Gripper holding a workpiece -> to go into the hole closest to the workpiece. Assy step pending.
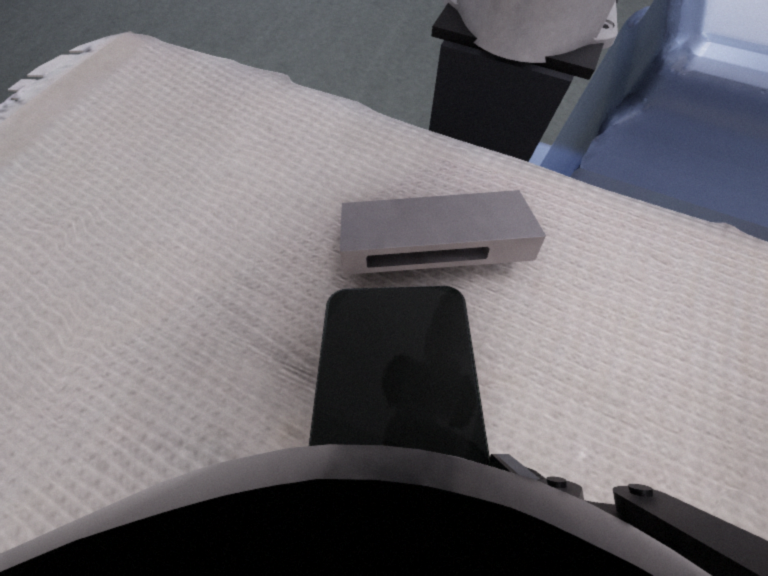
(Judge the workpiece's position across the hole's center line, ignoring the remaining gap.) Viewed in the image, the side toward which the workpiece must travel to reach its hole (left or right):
Right
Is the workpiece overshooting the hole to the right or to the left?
left
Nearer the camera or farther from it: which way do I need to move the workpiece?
Farther from it.
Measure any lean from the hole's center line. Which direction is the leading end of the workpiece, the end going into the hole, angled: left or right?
right
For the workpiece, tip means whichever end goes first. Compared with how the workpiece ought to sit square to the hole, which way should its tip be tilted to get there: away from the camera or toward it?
Away from the camera
